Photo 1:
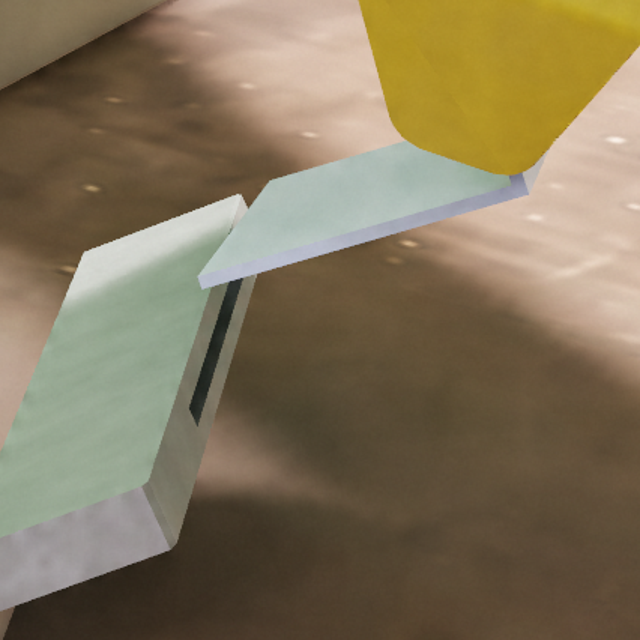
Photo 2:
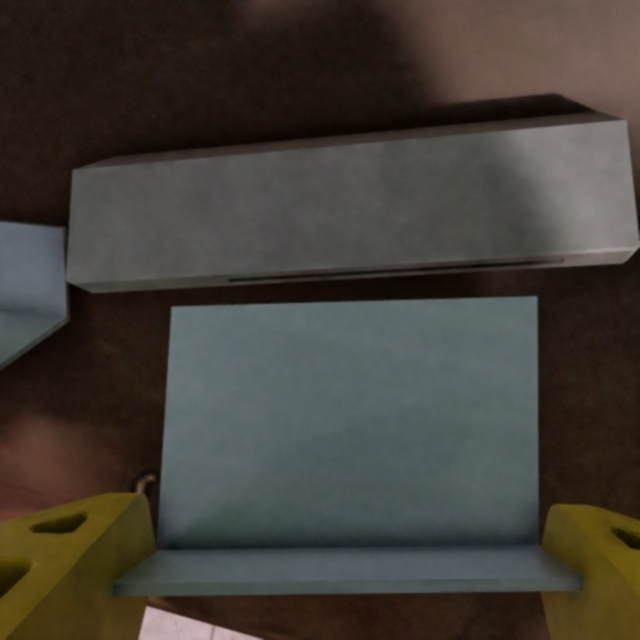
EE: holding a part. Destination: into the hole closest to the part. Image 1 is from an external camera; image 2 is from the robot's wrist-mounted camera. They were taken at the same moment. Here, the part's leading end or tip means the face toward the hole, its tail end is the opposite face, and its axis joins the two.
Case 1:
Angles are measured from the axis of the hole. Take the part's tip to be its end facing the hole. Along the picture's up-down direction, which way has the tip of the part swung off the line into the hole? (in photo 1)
Upward
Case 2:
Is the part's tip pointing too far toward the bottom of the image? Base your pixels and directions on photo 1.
No
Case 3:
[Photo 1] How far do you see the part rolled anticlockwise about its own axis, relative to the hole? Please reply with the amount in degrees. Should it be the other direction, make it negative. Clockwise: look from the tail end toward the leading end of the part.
-8
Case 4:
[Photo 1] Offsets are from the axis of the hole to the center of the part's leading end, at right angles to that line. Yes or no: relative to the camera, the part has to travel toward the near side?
No
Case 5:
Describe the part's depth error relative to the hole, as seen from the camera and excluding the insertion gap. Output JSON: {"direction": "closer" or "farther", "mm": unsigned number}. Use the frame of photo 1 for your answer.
{"direction": "closer", "mm": 7.8}
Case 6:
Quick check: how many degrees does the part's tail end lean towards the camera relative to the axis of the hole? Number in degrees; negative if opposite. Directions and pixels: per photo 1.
-1
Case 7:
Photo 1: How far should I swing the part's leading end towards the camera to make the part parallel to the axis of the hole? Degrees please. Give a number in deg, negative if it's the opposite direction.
-1
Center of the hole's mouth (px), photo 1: (220, 328)
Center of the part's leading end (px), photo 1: (237, 232)
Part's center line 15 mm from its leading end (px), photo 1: (360, 195)
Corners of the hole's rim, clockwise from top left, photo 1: (242, 240), (249, 257), (197, 427), (188, 408)
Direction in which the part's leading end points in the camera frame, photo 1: [-0.94, 0.28, 0.19]
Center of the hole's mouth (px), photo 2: (388, 271)
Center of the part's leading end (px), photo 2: (352, 302)
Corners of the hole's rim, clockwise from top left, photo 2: (224, 278), (564, 259), (562, 263), (228, 282)
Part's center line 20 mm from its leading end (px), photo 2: (356, 434)
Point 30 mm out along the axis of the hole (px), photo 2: (393, 449)
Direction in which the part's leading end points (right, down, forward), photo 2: [-0.02, -0.99, 0.13]
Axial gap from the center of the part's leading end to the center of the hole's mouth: 7.7 mm
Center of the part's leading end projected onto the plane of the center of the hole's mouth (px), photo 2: (351, 254)
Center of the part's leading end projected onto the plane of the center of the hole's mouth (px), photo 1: (176, 254)
